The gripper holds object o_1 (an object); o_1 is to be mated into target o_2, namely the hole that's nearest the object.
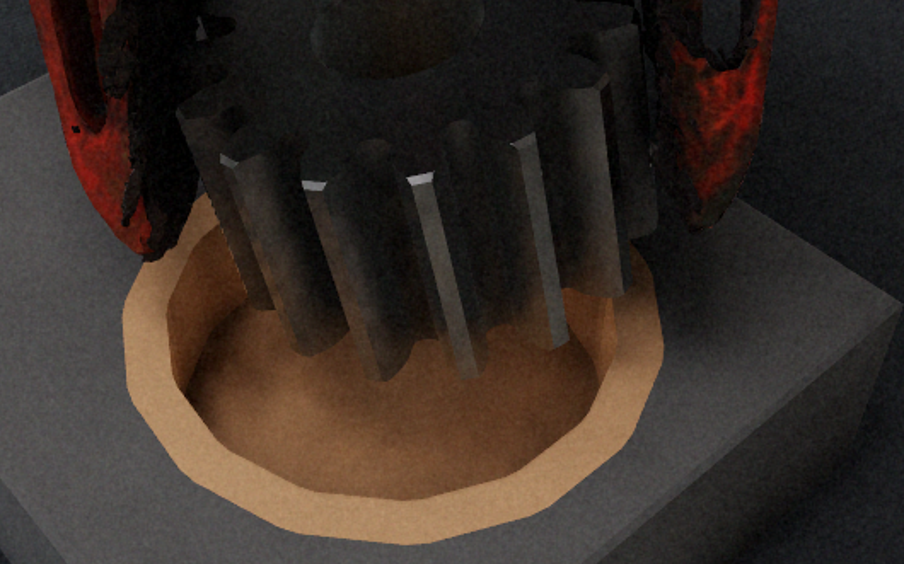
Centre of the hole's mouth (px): [389, 309]
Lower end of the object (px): [443, 221]
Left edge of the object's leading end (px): [242, 247]
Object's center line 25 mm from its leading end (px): [396, 24]
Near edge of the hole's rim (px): [387, 501]
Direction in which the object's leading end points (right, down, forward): [0.22, 0.71, 0.67]
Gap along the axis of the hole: 10.1 mm
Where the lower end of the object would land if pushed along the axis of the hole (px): [442, 287]
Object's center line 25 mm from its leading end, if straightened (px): [446, 22]

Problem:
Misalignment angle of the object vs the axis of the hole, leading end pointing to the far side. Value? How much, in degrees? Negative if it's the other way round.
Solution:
-1

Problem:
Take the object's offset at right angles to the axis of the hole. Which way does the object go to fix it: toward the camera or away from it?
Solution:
Toward the camera, 3.1 mm.

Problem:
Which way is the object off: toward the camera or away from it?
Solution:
Away from the camera, 3.1 mm.

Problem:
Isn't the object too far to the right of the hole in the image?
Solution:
Yes
